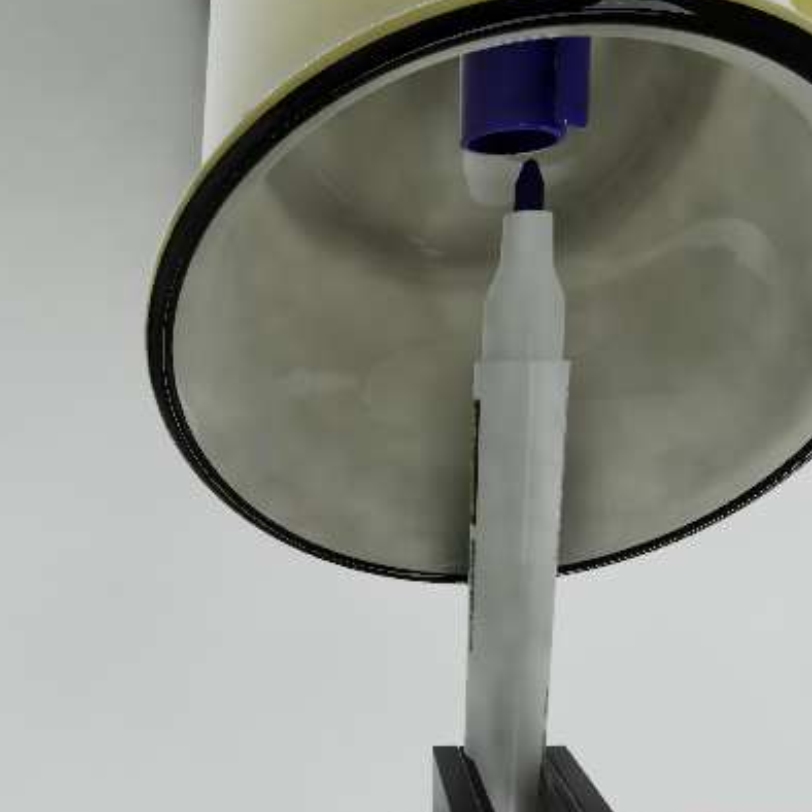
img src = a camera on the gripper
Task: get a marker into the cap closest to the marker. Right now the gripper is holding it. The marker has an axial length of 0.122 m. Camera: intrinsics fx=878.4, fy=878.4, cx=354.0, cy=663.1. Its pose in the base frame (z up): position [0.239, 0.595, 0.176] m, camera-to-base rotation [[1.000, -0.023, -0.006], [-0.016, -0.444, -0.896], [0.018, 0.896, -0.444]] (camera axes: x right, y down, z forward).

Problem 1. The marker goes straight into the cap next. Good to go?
Not yet. Shift the marker 2.8 mm to the left. Then slide it straight in.

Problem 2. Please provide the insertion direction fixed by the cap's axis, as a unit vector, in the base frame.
[0.00, 0.69, -0.73]

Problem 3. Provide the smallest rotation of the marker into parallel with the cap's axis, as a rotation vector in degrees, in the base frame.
[-2, 0, 0]
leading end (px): (530, 158)
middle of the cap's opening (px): (512, 142)
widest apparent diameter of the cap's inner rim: 91 px
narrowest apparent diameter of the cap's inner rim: 24 px
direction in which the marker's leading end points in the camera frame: [-0.01, -0.95, -0.32]
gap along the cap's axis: 2.4 mm
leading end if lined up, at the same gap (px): (511, 160)
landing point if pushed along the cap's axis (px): (531, 140)
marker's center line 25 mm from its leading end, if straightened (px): (525, 337)
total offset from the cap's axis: 2.8 mm
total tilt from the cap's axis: 1.7°
